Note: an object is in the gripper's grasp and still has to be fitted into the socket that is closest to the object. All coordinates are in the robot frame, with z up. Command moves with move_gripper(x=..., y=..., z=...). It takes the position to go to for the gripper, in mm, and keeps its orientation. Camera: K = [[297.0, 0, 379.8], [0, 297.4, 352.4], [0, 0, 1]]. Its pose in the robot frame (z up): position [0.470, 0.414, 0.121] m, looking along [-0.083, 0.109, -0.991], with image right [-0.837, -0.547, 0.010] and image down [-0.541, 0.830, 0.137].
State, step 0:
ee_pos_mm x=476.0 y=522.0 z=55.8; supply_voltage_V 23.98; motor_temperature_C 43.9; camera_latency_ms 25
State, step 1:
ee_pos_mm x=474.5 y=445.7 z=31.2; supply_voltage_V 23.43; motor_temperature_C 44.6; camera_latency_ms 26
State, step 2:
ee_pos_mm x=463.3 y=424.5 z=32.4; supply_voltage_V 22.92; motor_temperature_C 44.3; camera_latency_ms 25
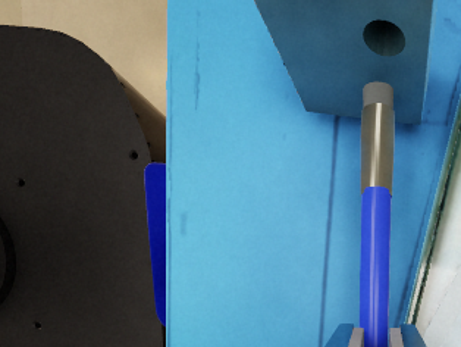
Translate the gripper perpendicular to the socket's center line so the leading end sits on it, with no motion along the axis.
move_gripper(x=463.0, y=424.4, z=39.1)

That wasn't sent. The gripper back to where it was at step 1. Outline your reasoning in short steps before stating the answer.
Now at x=463.3 y=424.5 z=32.4
Move by x=11.2 y=21.2 z=-1.2
x: 463.3 + 11.2 = 474.5
y: 424.5 + 21.2 = 445.7
z: 32.4 - 1.2 = 31.2
Answer: move_gripper(x=474.5, y=445.7, z=31.2)
